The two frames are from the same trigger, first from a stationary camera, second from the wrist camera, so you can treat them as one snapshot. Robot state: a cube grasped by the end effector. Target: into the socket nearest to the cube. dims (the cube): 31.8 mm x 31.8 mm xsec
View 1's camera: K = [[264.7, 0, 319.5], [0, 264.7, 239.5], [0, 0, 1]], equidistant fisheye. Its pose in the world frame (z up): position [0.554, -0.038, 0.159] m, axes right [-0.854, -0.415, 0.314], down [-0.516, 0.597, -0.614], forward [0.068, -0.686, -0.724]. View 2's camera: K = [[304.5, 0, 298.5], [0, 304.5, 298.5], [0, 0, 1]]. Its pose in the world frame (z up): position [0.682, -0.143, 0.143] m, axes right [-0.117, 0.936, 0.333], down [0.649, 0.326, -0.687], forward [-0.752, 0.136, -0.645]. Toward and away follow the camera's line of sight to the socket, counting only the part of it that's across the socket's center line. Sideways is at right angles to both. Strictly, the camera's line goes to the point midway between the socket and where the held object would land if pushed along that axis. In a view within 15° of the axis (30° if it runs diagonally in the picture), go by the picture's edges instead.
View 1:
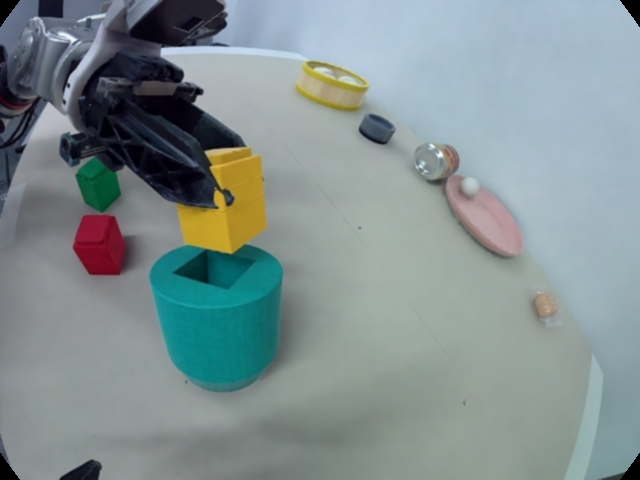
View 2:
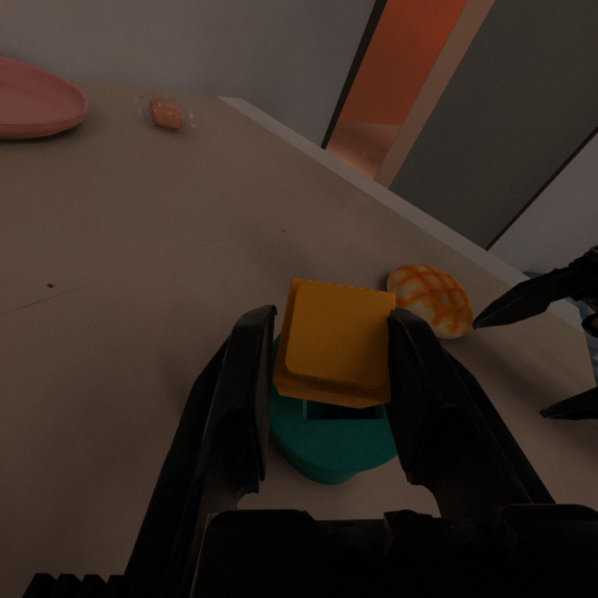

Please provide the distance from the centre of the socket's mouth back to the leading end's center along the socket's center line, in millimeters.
15.9 mm
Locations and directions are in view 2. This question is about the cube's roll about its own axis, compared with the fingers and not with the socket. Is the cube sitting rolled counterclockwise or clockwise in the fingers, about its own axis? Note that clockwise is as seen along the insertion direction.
Clockwise
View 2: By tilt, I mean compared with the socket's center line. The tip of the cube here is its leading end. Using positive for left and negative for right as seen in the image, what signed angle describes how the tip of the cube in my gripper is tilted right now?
6°
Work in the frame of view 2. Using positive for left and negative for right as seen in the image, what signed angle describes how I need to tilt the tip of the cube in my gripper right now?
-6°
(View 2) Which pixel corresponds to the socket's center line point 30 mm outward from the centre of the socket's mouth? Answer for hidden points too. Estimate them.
(343, 356)
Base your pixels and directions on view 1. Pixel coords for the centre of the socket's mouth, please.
(215, 266)
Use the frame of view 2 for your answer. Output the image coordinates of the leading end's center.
(325, 360)
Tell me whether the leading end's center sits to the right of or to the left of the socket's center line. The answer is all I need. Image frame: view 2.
Left
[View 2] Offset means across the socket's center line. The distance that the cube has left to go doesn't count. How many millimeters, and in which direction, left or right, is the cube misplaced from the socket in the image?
6.4 mm, left
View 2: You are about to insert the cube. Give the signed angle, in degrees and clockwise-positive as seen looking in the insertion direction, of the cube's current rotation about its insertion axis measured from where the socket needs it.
+9°
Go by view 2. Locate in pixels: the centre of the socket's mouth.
(340, 378)
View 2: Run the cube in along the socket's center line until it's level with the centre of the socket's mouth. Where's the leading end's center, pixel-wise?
(325, 371)
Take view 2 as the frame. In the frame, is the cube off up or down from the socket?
up
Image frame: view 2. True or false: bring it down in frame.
True
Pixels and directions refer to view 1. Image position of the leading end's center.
(226, 235)
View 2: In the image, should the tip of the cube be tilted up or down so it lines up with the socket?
down
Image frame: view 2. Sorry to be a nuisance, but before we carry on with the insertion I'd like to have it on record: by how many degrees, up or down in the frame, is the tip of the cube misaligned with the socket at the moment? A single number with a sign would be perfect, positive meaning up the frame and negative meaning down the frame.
+7°
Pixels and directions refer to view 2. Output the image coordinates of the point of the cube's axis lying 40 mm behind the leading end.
(338, 333)
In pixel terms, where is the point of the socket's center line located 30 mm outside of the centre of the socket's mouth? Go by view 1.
(214, 211)
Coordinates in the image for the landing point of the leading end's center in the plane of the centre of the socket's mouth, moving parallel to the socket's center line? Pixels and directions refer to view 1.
(226, 263)
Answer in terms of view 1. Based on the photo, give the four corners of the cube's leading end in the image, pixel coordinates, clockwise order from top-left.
(184, 243), (221, 221), (267, 227), (231, 254)
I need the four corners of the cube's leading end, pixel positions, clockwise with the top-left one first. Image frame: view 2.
(292, 317), (368, 329), (361, 409), (278, 395)
